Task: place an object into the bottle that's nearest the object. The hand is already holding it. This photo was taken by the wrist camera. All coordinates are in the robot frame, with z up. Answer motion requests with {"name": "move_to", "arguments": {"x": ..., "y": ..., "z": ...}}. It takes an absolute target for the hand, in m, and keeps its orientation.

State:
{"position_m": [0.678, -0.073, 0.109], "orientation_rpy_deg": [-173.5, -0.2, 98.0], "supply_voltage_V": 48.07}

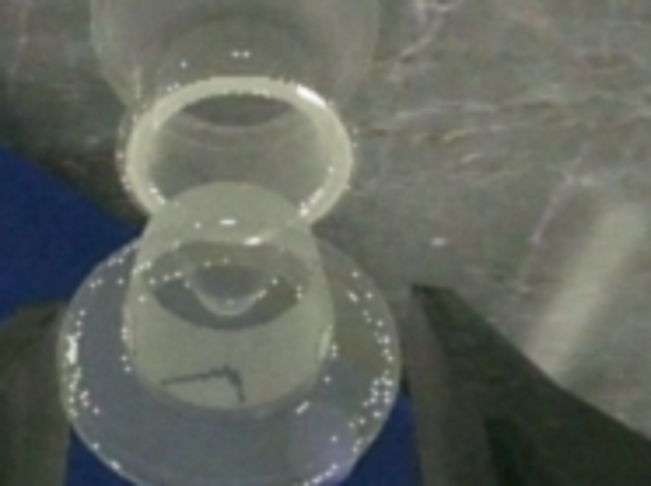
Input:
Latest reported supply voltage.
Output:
48.07 V
